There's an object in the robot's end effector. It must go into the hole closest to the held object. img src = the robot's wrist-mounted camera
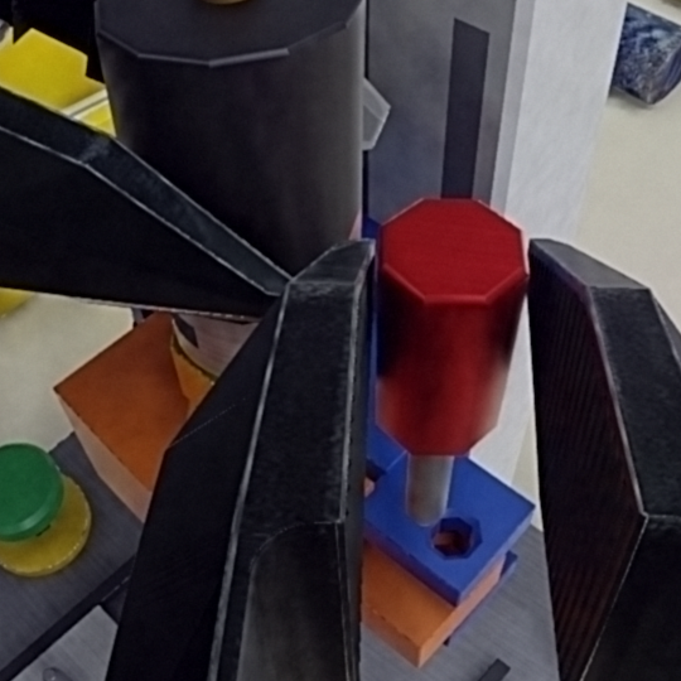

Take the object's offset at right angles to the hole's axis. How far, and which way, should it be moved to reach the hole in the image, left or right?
5.1 mm right
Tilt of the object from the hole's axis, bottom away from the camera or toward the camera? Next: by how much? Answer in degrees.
1 degree away
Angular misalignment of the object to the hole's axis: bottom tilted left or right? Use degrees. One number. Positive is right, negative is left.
0
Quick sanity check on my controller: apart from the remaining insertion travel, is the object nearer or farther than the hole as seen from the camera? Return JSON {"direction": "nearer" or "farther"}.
{"direction": "nearer"}
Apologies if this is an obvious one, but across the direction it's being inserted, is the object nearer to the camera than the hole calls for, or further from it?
nearer
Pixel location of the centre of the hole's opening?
(452, 533)
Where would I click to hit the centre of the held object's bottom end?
(423, 519)
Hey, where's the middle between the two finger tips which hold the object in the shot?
(441, 269)
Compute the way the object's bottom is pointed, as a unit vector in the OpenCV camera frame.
[-0.04, 0.67, 0.74]
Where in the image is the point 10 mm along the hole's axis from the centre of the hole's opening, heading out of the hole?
(457, 507)
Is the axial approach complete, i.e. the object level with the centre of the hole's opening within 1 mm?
no
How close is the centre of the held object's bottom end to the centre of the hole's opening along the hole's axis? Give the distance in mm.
9.9 mm
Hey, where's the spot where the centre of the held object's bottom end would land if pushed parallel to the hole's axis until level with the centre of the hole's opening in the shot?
(421, 544)
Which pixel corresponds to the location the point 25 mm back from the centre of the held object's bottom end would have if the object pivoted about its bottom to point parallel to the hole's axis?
(432, 438)
